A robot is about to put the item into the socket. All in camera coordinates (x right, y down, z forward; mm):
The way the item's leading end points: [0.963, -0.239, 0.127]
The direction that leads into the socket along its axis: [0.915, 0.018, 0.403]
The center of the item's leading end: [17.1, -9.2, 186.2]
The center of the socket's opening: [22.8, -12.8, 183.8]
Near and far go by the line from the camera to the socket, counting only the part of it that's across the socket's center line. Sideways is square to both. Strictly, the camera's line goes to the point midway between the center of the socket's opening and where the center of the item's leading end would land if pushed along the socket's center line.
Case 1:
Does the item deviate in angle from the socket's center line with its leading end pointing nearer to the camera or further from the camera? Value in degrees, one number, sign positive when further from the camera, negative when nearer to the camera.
-15
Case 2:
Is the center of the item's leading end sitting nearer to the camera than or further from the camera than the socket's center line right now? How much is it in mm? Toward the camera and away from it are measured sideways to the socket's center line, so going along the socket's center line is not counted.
Further, 4 mm
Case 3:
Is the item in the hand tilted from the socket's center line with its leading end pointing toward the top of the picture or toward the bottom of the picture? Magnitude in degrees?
Up, 16°
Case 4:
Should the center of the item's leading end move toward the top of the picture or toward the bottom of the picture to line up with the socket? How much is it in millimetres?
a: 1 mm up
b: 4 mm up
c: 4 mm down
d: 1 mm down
b
